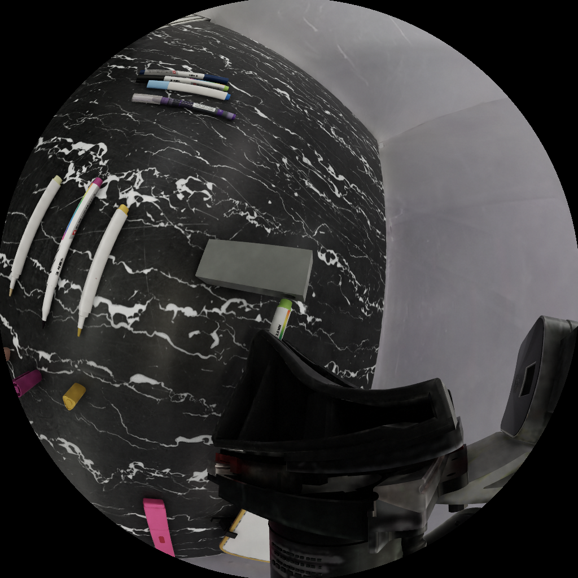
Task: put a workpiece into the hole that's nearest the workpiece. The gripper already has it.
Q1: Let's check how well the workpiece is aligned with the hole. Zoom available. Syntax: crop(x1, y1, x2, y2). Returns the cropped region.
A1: crop(240, 260, 340, 360)
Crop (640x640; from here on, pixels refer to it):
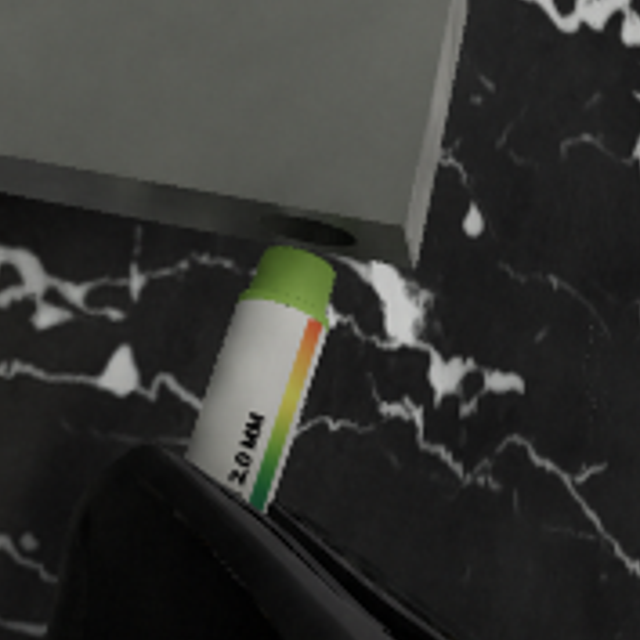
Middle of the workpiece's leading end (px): (300, 262)
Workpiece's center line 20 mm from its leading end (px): (247, 420)
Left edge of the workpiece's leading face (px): (263, 251)
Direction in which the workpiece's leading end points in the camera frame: [0.29, -0.86, 0.43]
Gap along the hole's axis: 3.2 mm
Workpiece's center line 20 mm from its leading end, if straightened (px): (262, 429)
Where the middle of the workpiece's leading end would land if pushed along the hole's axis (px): (306, 236)
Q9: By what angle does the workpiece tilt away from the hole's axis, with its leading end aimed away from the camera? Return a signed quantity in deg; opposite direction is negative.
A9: 10
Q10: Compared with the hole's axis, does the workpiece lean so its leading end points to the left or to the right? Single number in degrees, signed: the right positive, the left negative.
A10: 5
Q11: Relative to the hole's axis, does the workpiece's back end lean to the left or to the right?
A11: Left
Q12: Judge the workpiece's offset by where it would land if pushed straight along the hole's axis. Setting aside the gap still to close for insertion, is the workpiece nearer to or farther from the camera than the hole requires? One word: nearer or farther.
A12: farther
